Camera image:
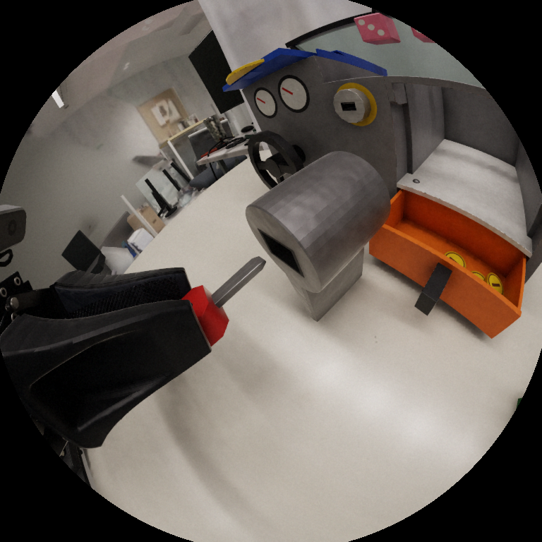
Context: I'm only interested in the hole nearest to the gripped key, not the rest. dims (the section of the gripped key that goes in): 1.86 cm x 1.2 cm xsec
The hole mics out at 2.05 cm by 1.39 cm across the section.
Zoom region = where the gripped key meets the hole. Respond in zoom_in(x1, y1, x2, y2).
zoom_in(160, 190, 310, 340)
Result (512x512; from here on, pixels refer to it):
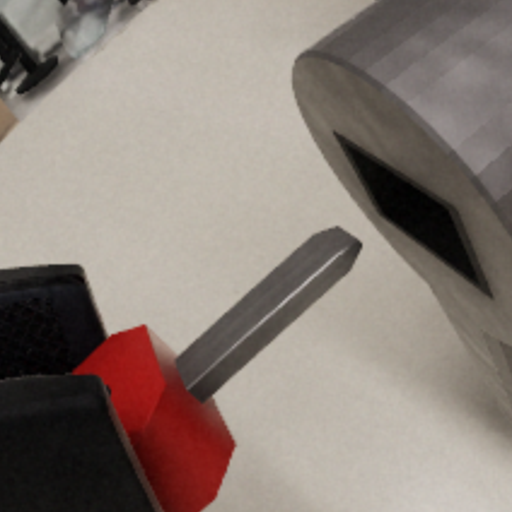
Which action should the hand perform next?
Twist the gripped key 14.3° clockwise, as seen from its tail end. Shift the gripped key 2.5 mm toward the bottom of the picture. Then guide it straight in.
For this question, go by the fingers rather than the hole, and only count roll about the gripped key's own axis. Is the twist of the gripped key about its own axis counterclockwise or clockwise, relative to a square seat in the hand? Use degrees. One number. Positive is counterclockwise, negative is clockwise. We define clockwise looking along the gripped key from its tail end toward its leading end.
-0.2
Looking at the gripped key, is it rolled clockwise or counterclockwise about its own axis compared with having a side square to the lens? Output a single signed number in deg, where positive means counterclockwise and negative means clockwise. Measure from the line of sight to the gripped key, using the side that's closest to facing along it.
-28.3
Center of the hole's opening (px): (410, 211)
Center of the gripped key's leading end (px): (350, 234)
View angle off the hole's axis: 75.2°
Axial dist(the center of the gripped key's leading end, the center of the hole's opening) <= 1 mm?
No
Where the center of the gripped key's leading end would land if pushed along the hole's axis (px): (396, 196)
